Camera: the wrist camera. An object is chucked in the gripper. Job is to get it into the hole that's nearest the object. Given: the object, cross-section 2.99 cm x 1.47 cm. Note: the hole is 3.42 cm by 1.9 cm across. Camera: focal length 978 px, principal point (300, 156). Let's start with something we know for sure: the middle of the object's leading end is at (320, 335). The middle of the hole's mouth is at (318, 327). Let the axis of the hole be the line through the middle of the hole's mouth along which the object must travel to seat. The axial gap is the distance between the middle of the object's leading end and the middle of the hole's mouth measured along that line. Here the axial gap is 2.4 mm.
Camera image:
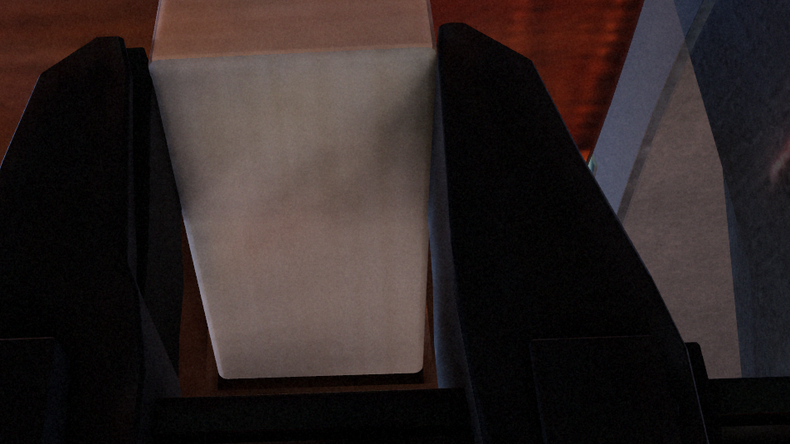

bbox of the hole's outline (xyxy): [205, 269, 434, 390]
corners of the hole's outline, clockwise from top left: (209, 276), (423, 269), (434, 383), (205, 390)
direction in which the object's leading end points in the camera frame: [0.06, 0.70, 0.71]
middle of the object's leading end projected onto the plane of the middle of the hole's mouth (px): (320, 342)
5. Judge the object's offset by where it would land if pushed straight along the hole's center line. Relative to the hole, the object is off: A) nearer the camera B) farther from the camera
A
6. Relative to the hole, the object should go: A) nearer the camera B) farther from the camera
B
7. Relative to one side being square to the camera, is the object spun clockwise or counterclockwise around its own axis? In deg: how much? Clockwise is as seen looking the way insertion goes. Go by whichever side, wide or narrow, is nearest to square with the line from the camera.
clockwise, 4°
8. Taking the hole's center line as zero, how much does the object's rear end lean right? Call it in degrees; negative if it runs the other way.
-1
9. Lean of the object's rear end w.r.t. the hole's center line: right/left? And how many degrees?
left, 1°
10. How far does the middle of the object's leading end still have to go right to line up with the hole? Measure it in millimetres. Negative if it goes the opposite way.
-0.2
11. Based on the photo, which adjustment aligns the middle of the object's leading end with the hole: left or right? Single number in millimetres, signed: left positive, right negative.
0.2
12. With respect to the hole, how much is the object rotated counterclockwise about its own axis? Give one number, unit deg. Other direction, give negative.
-1
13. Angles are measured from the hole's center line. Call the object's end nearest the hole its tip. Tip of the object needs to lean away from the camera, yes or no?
Yes
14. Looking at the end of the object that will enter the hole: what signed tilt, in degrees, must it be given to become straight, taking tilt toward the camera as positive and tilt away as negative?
-10°
